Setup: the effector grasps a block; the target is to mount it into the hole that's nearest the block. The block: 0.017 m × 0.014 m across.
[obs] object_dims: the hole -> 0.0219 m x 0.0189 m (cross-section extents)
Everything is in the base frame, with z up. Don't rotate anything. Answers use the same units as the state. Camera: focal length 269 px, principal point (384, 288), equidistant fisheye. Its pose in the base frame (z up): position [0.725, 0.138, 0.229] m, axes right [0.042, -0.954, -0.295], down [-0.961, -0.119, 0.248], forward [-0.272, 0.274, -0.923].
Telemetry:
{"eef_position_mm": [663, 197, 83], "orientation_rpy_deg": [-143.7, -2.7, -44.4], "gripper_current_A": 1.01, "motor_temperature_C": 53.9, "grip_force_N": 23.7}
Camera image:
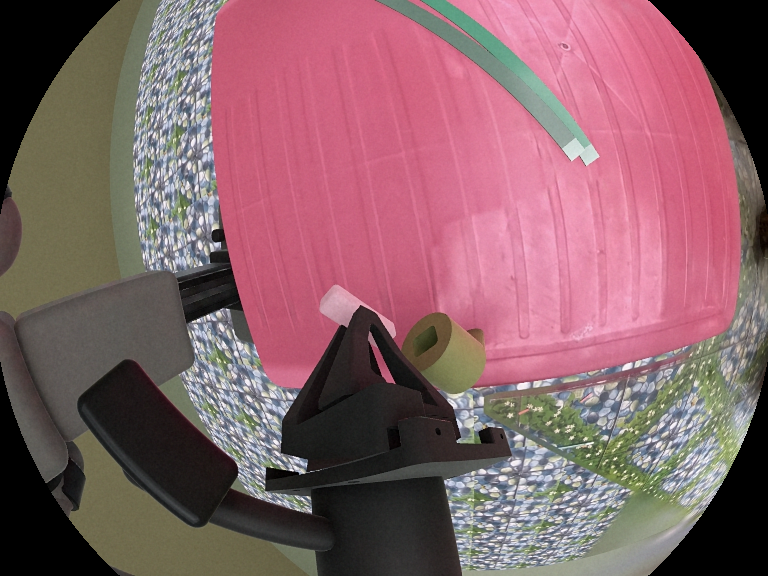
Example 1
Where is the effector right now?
[663, 197, 83]
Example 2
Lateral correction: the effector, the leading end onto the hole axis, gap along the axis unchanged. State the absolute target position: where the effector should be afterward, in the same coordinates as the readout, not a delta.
[672, 192, 77]
